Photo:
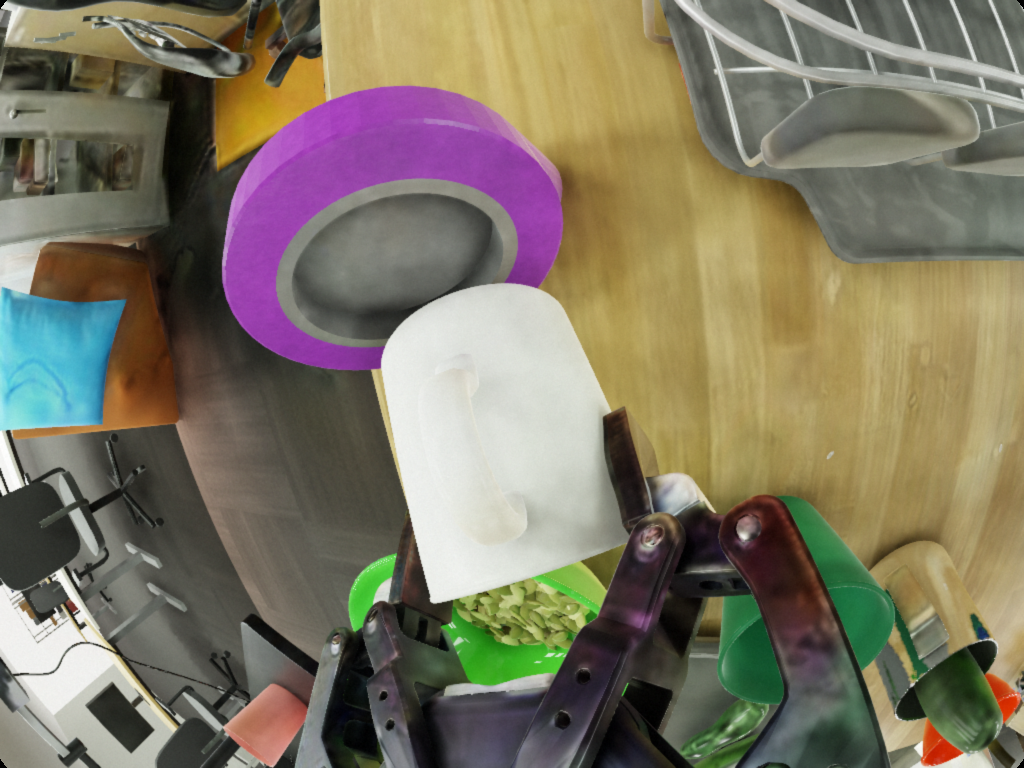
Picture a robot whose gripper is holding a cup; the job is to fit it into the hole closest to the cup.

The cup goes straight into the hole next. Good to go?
Not yet. Move the cup 17.5 mm to the left and 28.5 mm toward the viewer. Then guide it straight in.
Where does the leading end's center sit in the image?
(471, 335)
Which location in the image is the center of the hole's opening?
(399, 277)
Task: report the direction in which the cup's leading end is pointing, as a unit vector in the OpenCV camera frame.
[-0.30, -0.86, 0.40]
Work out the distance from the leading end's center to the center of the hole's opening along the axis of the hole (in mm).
11.4 mm
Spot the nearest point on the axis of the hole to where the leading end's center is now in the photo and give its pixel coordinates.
(406, 305)
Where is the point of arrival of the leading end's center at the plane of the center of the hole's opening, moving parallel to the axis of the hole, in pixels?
(463, 311)
